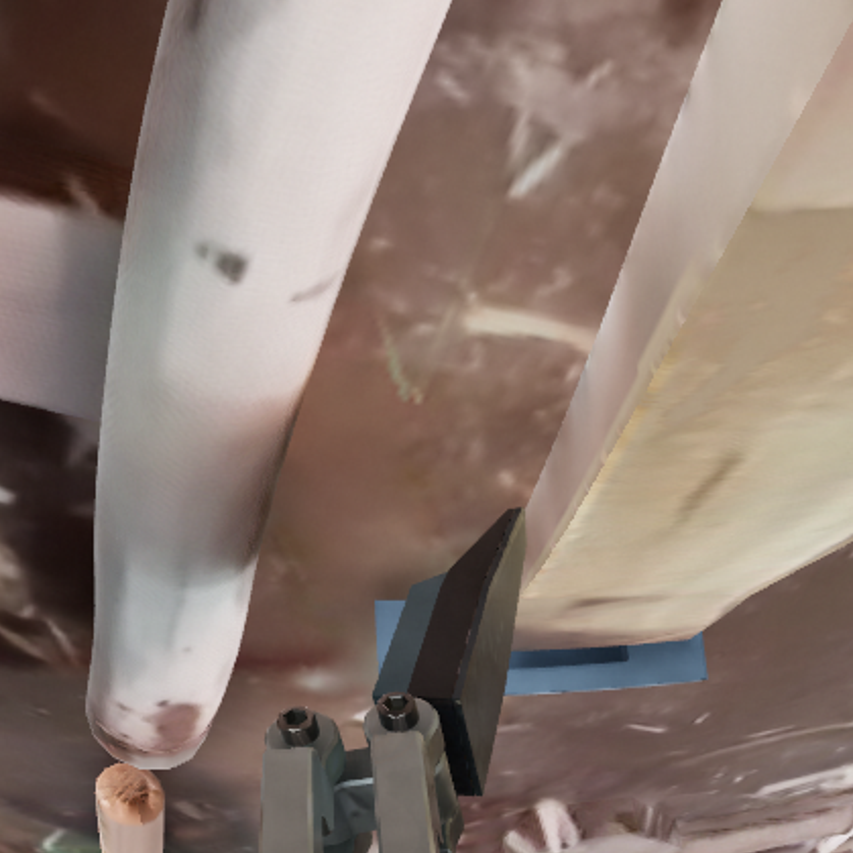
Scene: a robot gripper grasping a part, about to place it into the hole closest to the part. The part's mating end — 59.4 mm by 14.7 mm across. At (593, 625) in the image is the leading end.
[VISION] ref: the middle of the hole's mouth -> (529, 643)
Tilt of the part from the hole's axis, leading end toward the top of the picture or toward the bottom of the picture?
down

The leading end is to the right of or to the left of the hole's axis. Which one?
right

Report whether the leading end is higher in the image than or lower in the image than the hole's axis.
higher

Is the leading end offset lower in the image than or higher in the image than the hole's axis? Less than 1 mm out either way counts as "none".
higher

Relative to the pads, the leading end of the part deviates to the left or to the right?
left
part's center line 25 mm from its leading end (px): (605, 615)
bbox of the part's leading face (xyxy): [495, 596, 690, 652]
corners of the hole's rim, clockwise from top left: (430, 620), (623, 612), (629, 662), (433, 671)
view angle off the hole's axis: 6 degrees

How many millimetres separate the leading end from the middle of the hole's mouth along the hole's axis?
Hard to tell from nearly end-on: roughly 0 to 31 mm. A side view would settle it.
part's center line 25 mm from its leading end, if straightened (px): (604, 617)
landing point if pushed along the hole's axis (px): (589, 628)
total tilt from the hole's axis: 2 degrees
